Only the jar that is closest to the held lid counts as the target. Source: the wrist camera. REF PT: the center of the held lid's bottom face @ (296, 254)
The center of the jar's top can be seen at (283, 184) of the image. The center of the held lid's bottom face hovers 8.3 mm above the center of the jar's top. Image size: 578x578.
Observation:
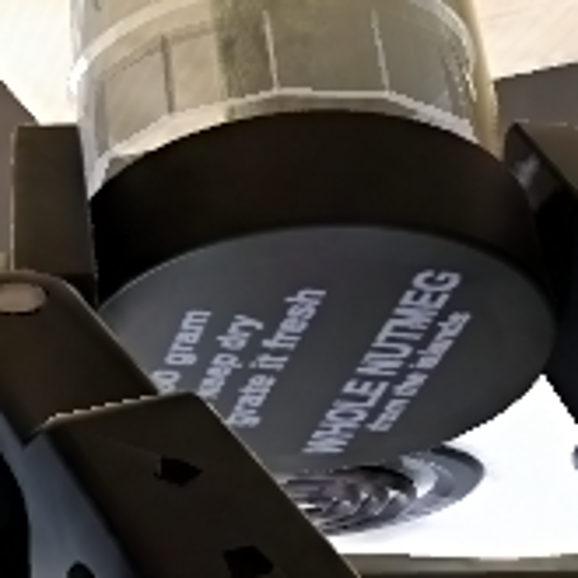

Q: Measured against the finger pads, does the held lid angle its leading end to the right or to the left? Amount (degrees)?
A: right, 1 degree
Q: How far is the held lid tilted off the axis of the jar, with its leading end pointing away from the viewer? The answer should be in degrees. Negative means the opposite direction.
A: 11
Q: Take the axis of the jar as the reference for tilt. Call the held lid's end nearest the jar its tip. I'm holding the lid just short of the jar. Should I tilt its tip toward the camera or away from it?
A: Toward the camera.
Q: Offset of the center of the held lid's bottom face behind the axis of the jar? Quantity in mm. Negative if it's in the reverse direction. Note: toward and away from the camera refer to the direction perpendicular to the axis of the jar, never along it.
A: 0.4
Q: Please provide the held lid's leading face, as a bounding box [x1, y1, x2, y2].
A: [66, 107, 531, 371]
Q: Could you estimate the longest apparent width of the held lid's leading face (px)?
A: 469 px
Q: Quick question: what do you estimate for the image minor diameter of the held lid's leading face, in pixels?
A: 261 px
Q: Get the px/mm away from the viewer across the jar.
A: 3.8
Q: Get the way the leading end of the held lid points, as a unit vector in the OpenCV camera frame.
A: [0.00, -0.73, 0.69]
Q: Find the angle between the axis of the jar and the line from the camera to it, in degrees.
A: 65 degrees
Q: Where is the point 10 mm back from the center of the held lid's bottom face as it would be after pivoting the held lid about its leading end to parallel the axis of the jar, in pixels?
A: (308, 343)
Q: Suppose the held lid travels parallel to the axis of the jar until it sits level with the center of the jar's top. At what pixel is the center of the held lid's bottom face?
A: (287, 185)
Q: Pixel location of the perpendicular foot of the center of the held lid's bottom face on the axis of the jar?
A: (292, 253)
